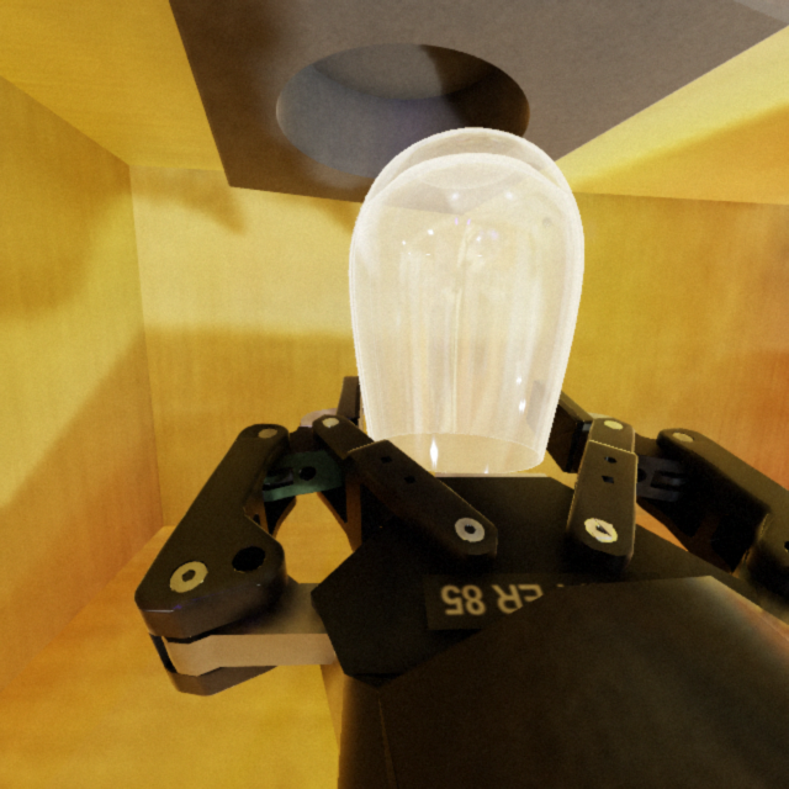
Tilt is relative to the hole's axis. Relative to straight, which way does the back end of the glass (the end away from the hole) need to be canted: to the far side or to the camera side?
Far side
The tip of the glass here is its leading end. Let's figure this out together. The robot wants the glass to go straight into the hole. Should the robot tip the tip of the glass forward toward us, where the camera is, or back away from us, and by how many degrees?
Forward toward us, 5 degrees.
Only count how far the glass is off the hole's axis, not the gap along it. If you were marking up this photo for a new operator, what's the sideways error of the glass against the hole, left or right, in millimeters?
Right, 23 mm
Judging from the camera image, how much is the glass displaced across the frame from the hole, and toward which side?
23 mm toward the right
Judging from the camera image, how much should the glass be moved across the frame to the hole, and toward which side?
23 mm toward the left
